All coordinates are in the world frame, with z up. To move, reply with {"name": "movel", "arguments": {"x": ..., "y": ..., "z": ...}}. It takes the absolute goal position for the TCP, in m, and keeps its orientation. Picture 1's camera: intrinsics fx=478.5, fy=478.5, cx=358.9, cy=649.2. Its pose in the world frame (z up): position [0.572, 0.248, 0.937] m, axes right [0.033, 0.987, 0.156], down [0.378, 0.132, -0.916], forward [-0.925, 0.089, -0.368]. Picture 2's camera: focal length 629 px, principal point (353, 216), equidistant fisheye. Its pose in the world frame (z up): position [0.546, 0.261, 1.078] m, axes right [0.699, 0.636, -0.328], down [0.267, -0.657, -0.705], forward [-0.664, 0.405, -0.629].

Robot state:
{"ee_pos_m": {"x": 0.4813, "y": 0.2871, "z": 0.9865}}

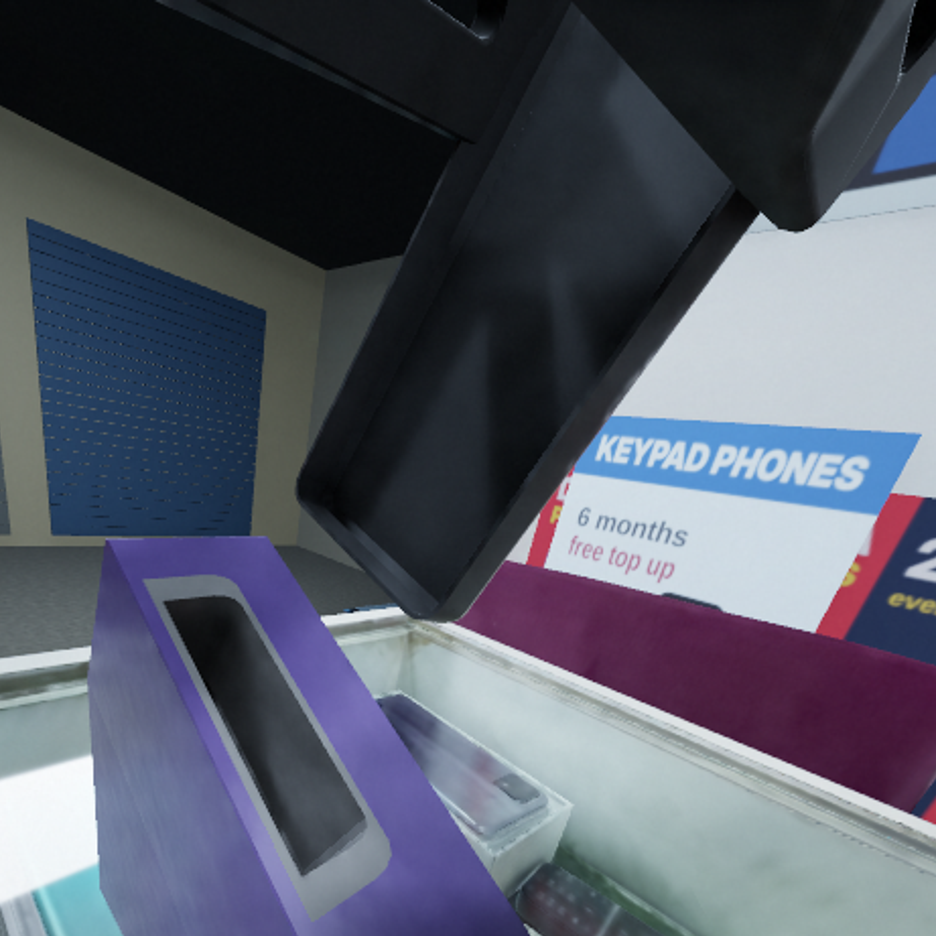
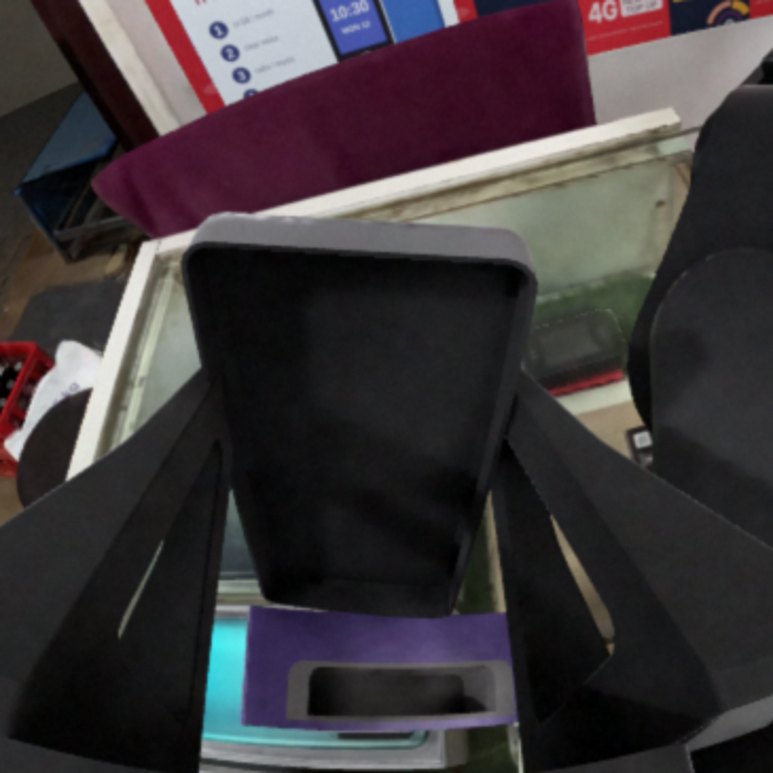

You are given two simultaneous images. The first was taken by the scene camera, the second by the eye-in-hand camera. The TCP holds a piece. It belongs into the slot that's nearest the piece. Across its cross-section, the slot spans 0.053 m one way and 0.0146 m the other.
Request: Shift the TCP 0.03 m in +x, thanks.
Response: {"name": "movel", "arguments": {"x": 0.5113, "y": 0.2871, "z": 0.9865}}
